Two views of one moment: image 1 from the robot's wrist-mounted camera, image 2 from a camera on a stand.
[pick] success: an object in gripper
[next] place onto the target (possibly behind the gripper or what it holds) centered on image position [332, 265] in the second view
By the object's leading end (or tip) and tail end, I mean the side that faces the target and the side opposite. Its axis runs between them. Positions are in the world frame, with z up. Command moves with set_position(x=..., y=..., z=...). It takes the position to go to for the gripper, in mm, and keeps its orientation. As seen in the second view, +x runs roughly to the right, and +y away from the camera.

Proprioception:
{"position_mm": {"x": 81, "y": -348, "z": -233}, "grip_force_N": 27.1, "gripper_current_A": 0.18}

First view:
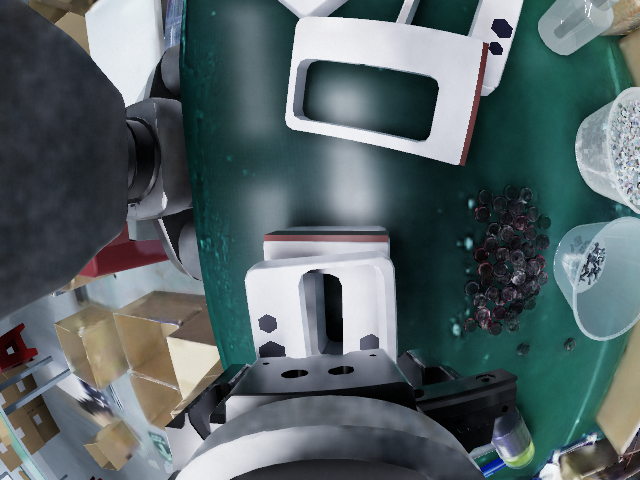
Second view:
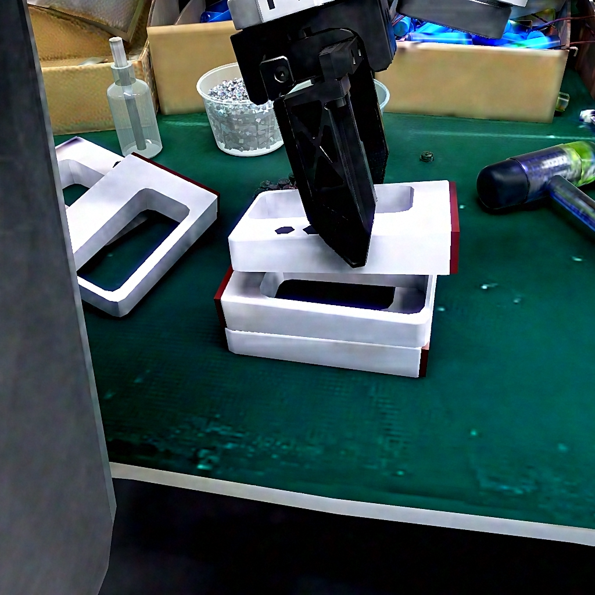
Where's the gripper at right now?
{"x": 81, "y": -348, "z": -233}

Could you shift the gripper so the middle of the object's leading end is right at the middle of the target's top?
set_position(x=73, y=-350, z=-245)

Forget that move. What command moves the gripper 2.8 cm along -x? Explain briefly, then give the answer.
Now at {"x": 81, "y": -348, "z": -233}
Move by {"x": -28, "y": 0, "z": 0}
x: 81 - 28 = 53
y: -348 + 0 = -348
z: -233 + 0 = -233
So: set_position(x=53, y=-348, z=-233)
